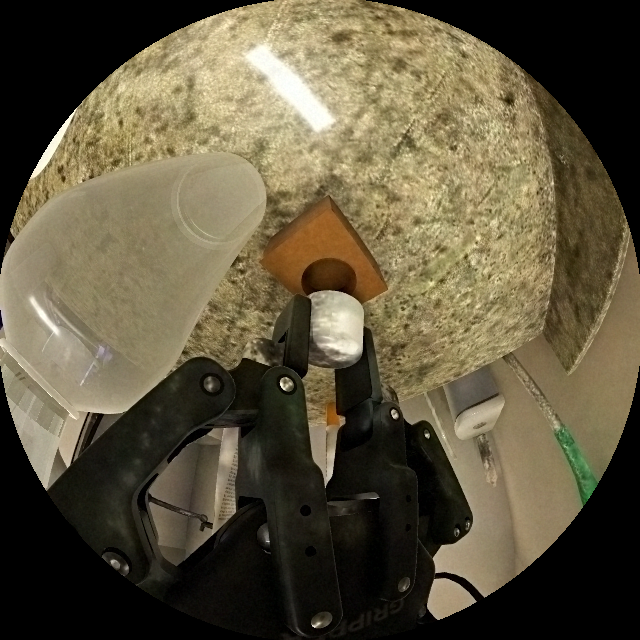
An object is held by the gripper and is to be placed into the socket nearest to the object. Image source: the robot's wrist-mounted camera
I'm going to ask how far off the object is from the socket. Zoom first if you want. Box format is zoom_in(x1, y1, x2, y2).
zoom_in(220, 200, 420, 400)
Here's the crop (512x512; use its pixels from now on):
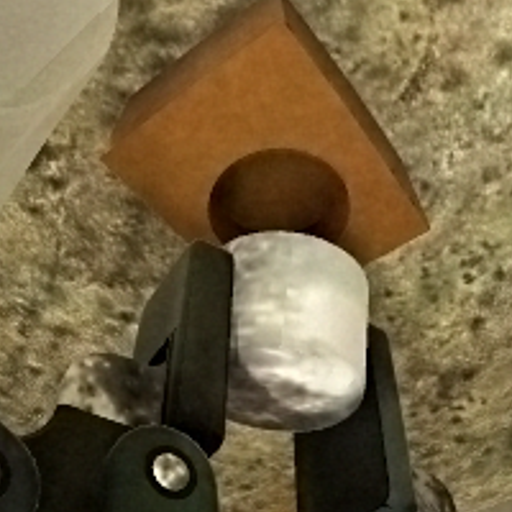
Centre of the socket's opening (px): (279, 211)
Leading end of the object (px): (286, 287)
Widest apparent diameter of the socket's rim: 142 px
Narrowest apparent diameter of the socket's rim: 118 px
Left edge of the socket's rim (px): (208, 216)
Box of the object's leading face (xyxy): [205, 231, 367, 331]
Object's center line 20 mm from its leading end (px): (272, 388)
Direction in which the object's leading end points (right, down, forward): [0.13, -0.81, 0.57]
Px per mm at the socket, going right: 4.5
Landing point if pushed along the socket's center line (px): (280, 196)
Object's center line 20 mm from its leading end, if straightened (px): (291, 374)

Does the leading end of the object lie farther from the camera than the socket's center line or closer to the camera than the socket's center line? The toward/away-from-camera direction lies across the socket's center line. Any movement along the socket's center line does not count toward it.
Closer

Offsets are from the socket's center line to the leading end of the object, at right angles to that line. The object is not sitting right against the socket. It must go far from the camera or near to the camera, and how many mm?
Far from the camera, by 3.8 mm.

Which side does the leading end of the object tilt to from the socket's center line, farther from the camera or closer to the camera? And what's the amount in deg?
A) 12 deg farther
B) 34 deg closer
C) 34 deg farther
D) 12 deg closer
D

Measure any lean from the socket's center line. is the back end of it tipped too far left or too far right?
left
